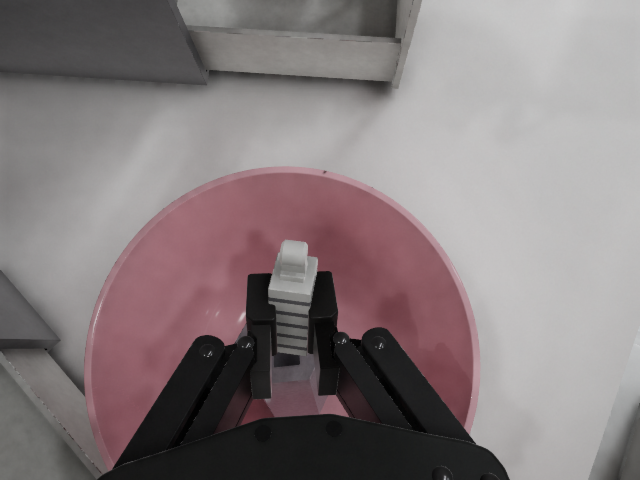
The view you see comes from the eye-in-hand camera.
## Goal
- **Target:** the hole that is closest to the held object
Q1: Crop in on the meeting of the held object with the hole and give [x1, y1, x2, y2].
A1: [200, 200, 470, 470]
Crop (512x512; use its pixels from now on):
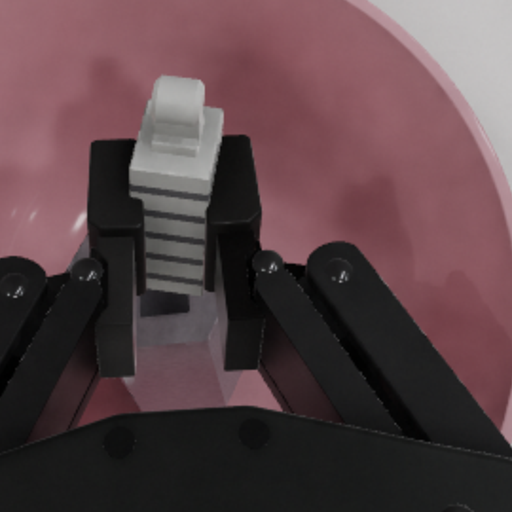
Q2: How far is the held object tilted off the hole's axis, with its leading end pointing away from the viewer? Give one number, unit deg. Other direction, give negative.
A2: -7
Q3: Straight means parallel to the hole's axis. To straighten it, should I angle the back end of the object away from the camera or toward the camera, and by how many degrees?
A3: Toward the camera, 7 degrees
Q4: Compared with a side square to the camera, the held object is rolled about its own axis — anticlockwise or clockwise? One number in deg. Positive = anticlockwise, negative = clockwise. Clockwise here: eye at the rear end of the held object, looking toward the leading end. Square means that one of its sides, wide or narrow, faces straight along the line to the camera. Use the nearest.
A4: -9
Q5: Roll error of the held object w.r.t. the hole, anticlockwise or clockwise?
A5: Clockwise
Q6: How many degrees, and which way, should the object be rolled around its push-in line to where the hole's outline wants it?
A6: 12° counterclockwise.
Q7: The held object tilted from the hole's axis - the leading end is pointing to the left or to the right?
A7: Left
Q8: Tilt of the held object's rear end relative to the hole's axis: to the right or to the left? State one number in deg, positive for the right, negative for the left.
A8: 10
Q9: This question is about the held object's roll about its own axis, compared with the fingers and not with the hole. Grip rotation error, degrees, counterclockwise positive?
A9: -13°
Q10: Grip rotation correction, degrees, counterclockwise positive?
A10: +13°
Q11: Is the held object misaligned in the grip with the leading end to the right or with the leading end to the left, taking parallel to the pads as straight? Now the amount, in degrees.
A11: 0°
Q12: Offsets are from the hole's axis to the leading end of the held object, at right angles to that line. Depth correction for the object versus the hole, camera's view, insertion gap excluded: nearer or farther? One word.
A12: farther
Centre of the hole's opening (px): (154, 266)
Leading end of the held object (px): (176, 241)
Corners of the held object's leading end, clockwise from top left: (153, 190), (219, 199), (202, 297), (130, 287)
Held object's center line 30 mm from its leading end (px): (177, 128)
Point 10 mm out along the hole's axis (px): (147, 246)
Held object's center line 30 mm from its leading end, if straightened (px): (151, 156)
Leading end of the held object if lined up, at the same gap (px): (125, 185)
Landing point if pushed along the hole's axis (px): (198, 316)
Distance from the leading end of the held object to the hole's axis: 15 mm
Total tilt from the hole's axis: 12°
